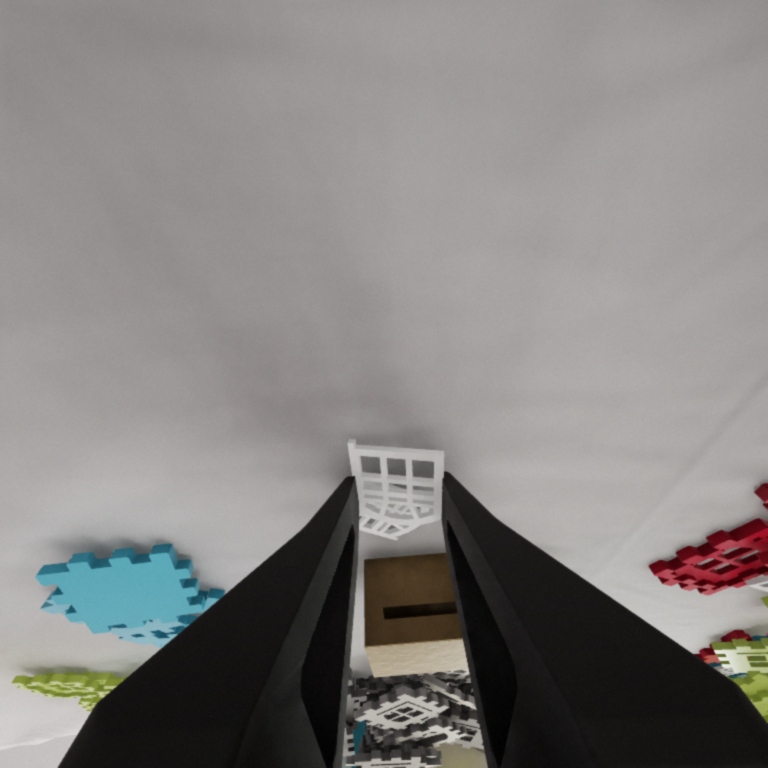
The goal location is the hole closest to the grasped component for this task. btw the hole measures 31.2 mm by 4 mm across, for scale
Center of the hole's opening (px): (422, 610)
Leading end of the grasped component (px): (399, 522)
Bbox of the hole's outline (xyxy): [382, 600, 463, 619]
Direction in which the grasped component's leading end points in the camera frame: [0.07, 0.88, 0.47]
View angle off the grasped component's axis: 38.9 degrees
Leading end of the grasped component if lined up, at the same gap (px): (423, 561)
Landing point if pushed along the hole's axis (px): (403, 574)

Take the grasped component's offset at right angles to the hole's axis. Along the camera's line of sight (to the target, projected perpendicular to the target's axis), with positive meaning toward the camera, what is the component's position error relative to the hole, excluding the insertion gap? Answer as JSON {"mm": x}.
{"mm": -13}

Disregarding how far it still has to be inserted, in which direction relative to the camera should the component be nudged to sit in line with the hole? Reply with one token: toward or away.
toward

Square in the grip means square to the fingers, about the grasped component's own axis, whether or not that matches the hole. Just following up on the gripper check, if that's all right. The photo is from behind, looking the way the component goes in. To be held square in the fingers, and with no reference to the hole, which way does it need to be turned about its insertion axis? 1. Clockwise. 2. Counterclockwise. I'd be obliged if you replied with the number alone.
2

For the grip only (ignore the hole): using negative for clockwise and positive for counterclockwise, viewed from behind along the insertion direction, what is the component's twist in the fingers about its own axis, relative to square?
-11.1°

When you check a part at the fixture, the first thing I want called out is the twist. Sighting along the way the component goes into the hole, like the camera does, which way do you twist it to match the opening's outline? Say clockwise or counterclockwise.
counterclockwise

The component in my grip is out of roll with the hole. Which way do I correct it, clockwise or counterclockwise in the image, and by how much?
Counterclockwise, by 13.4°.

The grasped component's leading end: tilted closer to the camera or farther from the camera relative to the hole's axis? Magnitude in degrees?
Closer, 9.0 degrees

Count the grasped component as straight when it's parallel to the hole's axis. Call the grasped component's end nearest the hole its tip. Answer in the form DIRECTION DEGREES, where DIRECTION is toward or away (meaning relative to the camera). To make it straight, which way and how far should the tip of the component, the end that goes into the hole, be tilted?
away 9.0
